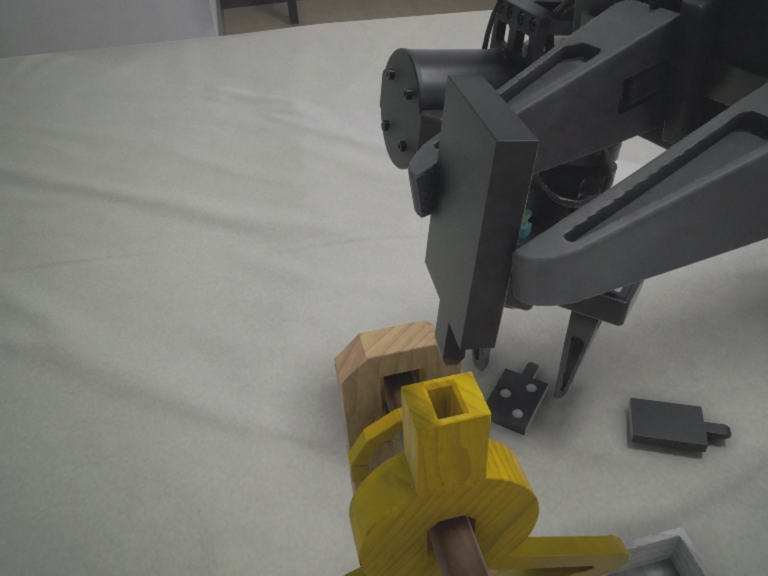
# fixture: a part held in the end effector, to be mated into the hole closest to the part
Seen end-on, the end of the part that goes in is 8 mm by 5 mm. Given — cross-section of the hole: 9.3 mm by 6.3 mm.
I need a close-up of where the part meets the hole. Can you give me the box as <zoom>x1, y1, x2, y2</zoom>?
<zoom>310, 190, 600, 480</zoom>
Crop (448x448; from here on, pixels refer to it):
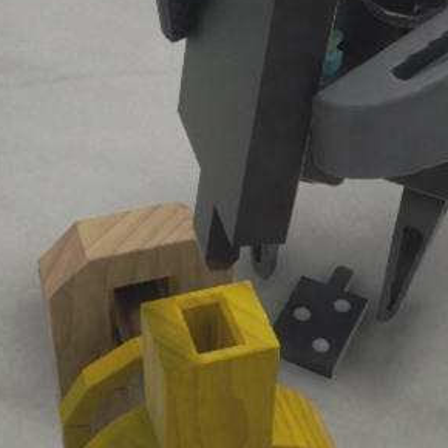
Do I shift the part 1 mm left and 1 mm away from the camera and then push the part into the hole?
Not yet. Tilt the part's tail end 6.3° left and 4.5° toward the camera, pivoting on its lower end. Turn it 3.7° counterclockwise, as seen from its tail end. Then make that move, and slide it straight in.
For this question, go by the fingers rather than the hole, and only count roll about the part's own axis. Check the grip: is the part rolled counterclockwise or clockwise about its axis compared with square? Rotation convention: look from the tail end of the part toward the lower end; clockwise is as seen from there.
Clockwise
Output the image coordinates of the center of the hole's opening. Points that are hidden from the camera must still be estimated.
(208, 323)
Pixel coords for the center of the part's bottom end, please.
(213, 257)
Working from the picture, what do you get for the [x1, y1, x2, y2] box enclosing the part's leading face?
[193, 240, 233, 275]
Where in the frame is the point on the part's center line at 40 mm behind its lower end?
(254, 5)
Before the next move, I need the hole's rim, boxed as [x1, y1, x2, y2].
[177, 294, 241, 353]
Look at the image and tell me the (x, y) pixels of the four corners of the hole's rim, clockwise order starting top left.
(177, 304), (220, 294), (241, 342), (196, 353)
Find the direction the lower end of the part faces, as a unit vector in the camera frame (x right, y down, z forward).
[-0.07, 0.81, 0.58]
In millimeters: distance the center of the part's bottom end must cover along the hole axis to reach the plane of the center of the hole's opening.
16 mm
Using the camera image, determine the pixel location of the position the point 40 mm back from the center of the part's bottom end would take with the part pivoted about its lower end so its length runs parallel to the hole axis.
(217, 17)
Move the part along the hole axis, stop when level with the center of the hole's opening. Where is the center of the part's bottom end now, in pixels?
(212, 330)
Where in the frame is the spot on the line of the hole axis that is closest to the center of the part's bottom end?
(209, 249)
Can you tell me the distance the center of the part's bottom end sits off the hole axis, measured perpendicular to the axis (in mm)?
2 mm
